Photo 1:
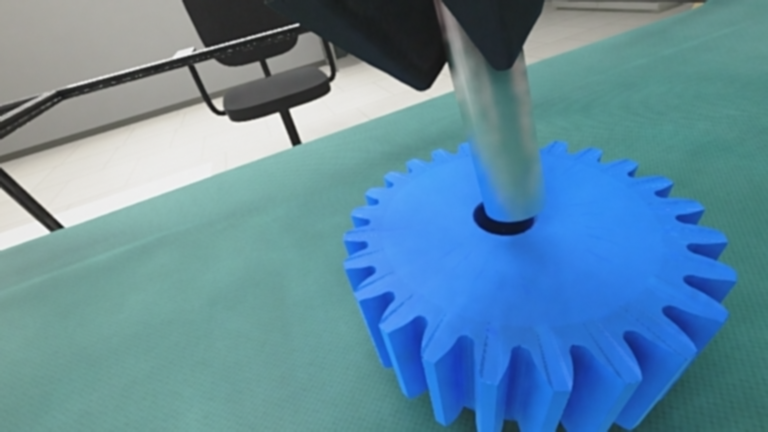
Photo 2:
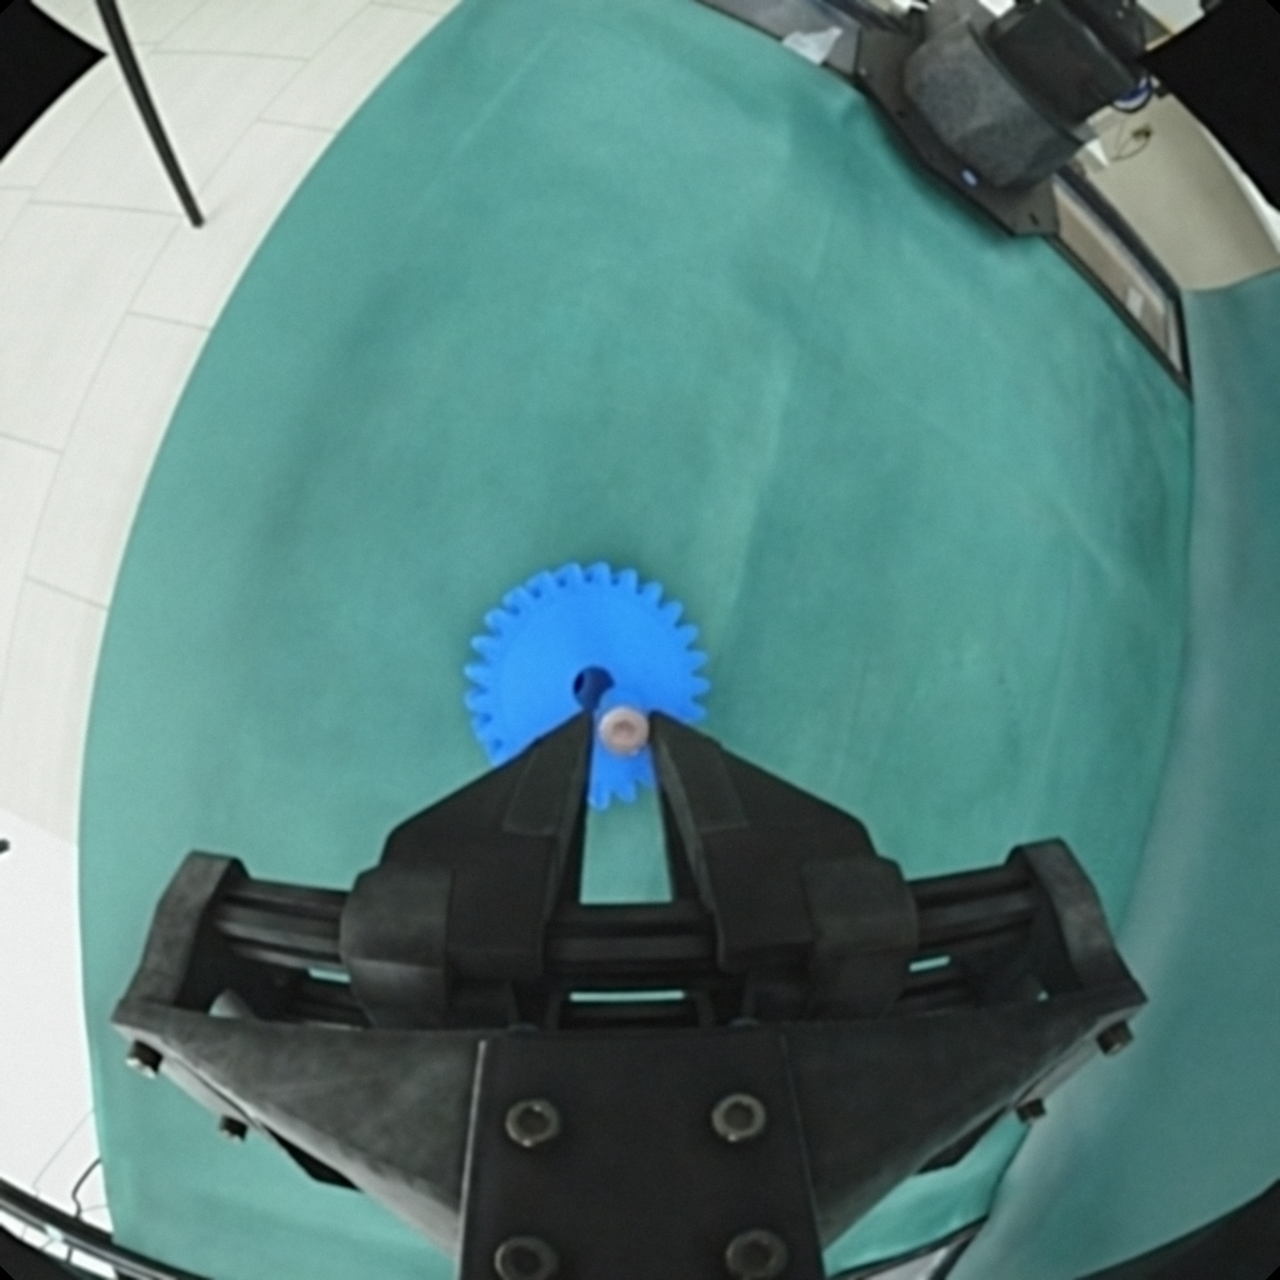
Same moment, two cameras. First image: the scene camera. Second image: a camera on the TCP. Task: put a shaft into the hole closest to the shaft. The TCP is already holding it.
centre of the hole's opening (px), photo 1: [503, 215]
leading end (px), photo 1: [515, 206]
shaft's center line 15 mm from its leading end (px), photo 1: [501, 139]
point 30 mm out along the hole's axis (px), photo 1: [511, 90]
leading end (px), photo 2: [619, 705]
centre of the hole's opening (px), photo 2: [594, 688]
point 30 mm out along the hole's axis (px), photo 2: [620, 695]
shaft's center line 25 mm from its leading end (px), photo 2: [621, 716]
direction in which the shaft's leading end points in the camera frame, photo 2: [-0.06, -0.02, 1.00]
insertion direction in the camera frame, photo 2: [-0.31, 0.00, 0.95]
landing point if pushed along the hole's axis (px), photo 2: [611, 702]
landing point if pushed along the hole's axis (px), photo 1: [512, 236]
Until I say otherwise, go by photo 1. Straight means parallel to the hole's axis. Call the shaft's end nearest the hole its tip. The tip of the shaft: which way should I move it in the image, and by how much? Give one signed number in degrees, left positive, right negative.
13°
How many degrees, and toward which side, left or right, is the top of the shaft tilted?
13 degrees, left
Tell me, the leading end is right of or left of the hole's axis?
right
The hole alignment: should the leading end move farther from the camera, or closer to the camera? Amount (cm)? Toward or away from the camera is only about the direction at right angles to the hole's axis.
0.73 cm farther
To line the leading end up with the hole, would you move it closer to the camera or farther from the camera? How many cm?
0.73 cm farther
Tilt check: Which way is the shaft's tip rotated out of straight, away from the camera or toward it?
The tip is rotated 7° toward the camera.
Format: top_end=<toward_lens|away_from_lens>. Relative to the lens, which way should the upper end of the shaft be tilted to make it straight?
top_end=toward_lens
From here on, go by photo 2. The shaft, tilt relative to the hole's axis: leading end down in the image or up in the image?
up
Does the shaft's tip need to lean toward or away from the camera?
It needs to lean toward the camera.
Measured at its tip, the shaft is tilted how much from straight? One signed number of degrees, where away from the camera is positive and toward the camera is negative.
+14°
